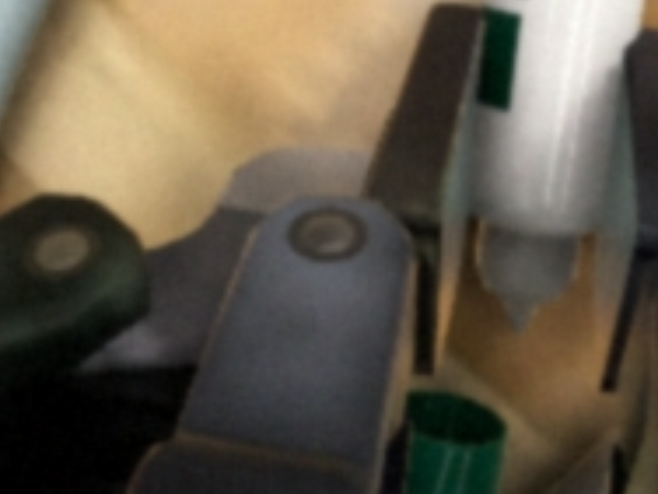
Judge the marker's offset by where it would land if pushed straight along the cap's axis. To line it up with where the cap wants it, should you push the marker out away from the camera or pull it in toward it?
Pull in
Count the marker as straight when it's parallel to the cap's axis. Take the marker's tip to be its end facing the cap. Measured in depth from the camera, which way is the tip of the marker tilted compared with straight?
Away from the camera
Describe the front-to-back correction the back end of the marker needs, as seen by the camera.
Leaning away from the camera
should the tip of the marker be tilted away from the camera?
no
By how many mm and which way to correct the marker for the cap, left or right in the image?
5.7 mm left
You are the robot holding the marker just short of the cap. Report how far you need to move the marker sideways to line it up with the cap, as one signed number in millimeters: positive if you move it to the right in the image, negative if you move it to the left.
-5.7 mm
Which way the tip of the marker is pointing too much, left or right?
It points too much to the right.
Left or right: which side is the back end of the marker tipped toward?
Left
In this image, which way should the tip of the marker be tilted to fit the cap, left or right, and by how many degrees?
Left, 5 degrees
